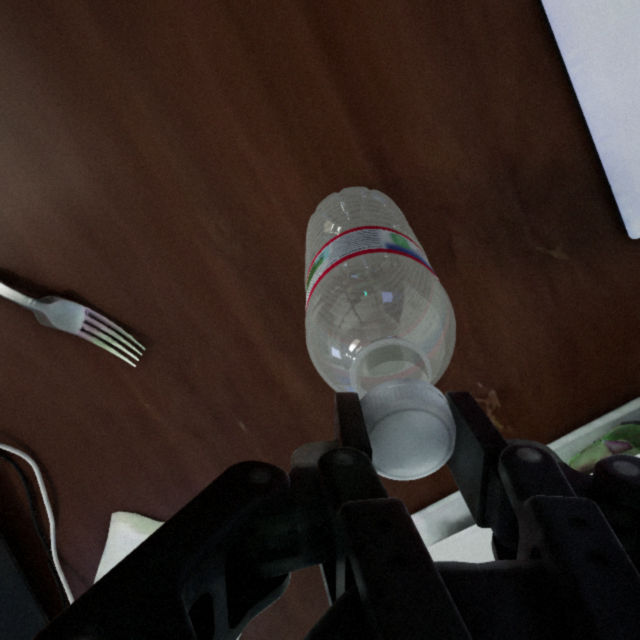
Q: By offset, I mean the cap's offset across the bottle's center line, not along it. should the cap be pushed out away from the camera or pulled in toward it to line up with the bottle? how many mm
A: pushed out away from the camera, 8.1 mm
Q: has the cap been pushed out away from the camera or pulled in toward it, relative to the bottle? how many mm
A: pulled in toward the camera, 8.1 mm
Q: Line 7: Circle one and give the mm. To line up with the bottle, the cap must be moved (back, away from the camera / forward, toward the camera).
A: Back, away from the camera, 8.1 mm
